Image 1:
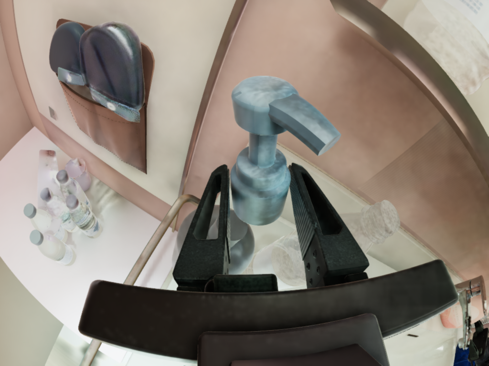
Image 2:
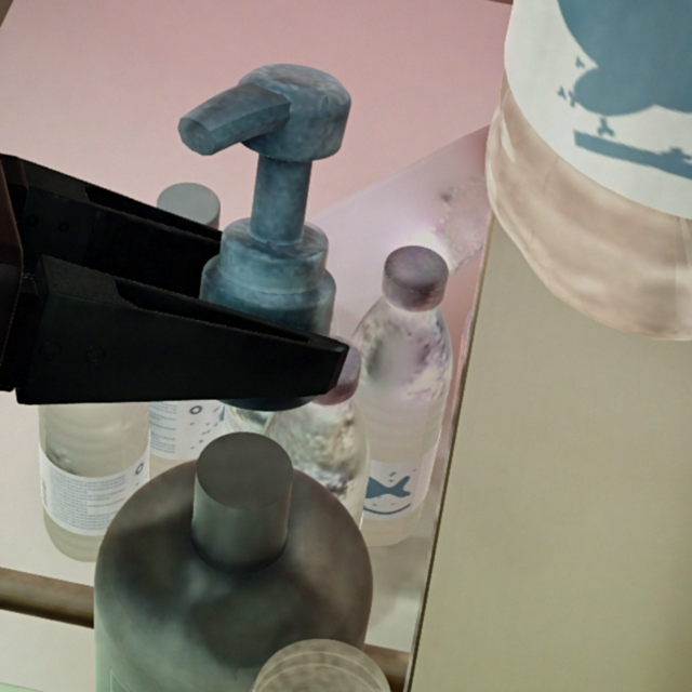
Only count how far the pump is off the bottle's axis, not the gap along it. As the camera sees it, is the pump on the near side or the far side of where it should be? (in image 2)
the near side
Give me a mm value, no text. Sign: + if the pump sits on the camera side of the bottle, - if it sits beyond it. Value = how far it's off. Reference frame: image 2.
3.5
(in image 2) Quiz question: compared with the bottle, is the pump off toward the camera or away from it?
Toward it
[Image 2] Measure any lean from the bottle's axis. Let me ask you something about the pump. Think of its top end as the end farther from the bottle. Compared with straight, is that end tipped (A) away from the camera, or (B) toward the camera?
A
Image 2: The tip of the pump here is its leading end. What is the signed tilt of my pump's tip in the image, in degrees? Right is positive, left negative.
-2°
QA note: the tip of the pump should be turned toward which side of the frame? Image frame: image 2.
Right
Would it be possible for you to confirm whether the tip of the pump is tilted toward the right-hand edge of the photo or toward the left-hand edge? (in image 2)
It is tilted toward the left-hand edge.
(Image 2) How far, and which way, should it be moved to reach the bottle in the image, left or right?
0.7 mm left
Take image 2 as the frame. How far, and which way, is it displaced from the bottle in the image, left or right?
0.7 mm right
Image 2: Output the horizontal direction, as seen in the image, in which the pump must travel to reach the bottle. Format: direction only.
left
